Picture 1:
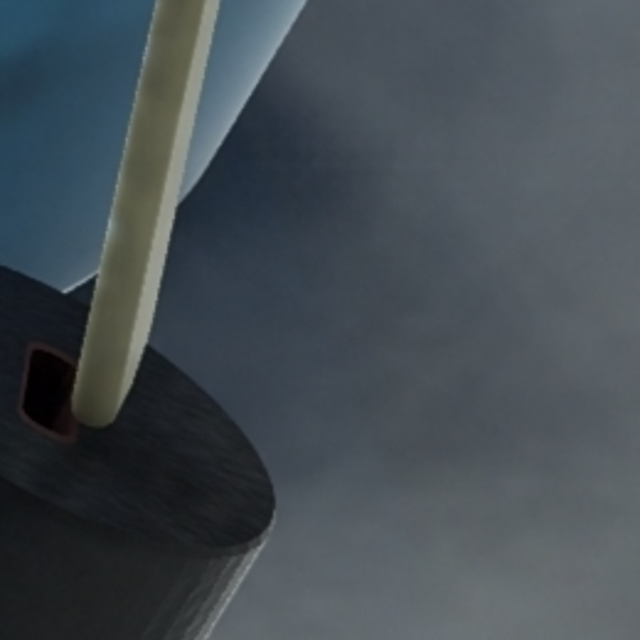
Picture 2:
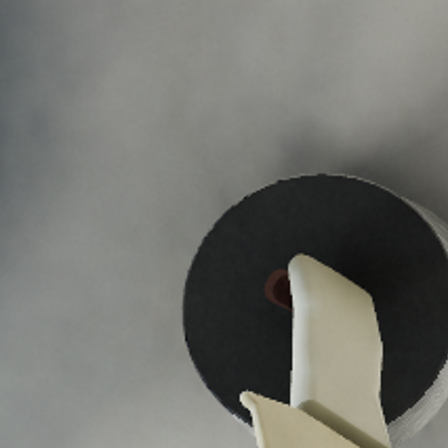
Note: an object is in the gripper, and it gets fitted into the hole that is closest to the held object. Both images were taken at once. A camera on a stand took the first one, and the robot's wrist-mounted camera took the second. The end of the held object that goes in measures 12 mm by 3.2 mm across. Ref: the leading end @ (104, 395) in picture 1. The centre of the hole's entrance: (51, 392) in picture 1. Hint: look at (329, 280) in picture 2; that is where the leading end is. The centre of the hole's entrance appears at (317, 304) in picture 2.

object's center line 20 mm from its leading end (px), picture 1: (149, 180)
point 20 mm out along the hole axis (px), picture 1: (190, 159)
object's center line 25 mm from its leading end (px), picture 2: (340, 321)
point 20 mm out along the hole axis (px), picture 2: (299, 269)
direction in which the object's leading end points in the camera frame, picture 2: [0.03, -0.18, 0.98]
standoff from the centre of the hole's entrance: 2 mm
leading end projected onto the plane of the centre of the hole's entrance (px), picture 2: (330, 283)
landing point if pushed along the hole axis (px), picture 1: (93, 414)

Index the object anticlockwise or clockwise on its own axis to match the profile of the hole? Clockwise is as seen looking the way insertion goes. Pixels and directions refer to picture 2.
anticlockwise

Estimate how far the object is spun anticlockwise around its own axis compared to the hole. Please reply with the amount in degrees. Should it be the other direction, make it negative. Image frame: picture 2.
-5.7

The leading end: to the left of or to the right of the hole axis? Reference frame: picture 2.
right

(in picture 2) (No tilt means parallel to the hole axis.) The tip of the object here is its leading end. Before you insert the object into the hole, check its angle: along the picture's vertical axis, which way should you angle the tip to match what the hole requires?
Down

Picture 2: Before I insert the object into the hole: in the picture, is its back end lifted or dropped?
Dropped

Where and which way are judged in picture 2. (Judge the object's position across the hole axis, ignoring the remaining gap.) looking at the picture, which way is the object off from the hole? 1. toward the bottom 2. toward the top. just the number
2

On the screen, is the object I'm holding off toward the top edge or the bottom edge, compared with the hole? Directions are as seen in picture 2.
top

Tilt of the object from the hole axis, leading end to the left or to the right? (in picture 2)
left

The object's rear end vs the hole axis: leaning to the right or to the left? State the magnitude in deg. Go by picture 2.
right, 7.9°

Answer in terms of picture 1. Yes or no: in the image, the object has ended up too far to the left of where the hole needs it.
No
